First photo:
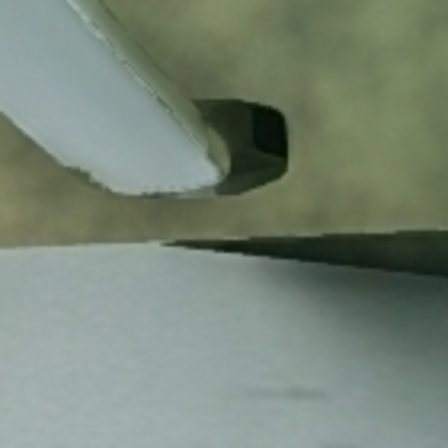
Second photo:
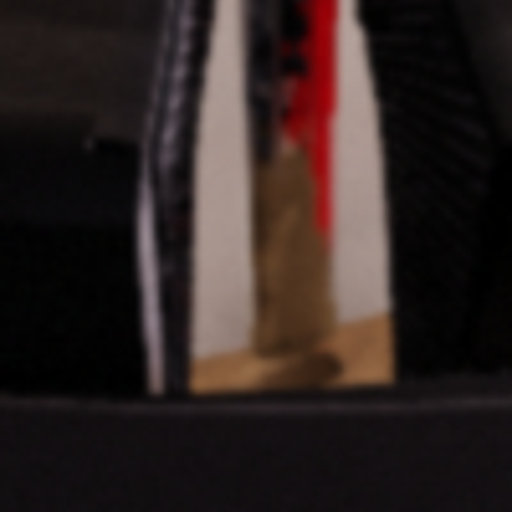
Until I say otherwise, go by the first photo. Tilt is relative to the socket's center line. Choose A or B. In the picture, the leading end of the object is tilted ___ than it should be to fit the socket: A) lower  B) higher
A
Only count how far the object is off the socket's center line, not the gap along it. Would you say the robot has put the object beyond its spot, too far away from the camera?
Yes
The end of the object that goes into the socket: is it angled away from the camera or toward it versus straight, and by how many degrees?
Away from the camera, 9°
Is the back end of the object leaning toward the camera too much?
Yes
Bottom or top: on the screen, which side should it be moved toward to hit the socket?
top
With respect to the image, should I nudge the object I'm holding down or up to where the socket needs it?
up
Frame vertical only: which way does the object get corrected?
Toward the top
